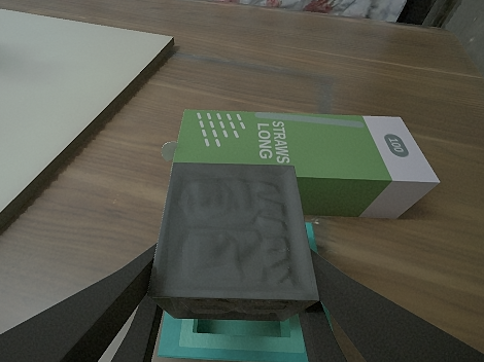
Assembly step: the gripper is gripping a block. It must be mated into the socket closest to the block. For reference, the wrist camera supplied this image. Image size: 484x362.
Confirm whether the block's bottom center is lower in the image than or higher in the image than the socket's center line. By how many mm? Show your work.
Bottom at (229, 262), socket at (241, 282)
Gap along the axis ≈ 25.7 mm
Pushed straight in, it lands at (228, 275)
Its miss has a component of 6.6 px toward the top of the picture
Scale that way ≈ 1.71 px/mm
Offset = 6.6 / 1.71 = 3.9 mm
Answer: 3.9 mm higher
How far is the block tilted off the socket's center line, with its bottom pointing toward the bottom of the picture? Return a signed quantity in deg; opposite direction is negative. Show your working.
Bottom at (229, 262)
50 mm back along its center line: (233, 222)
If it were straight, that would be at (233, 221)
The difference has a component of 1.3 px toward the bottom of the picture
At about 2.39 px/mm, that's 1.3 / 2.39 = 0.5 mm
Its upper end leans asin(0.5 / 50) = 1° that way, so its bottom points toward the top of the picture
Answer: -1
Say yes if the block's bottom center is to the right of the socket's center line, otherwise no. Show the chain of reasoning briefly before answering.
Bottom at (229, 262), socket at (241, 282)
Gap along the axis ≈ 25.7 mm
Pushed straight in, it lands at (228, 275)
Its miss has a component of 12.8 px to the left
Scale that way ≈ 1.61 px/mm
Offset = 12.8 / 1.61 = 8.0 mm
Answer: No
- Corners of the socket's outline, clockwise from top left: (202, 238), (281, 241), (291, 337), (192, 332)
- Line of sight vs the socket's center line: 14 deg
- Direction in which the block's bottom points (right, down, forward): [-0.01, 0.61, 0.79]
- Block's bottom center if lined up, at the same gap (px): (244, 270)
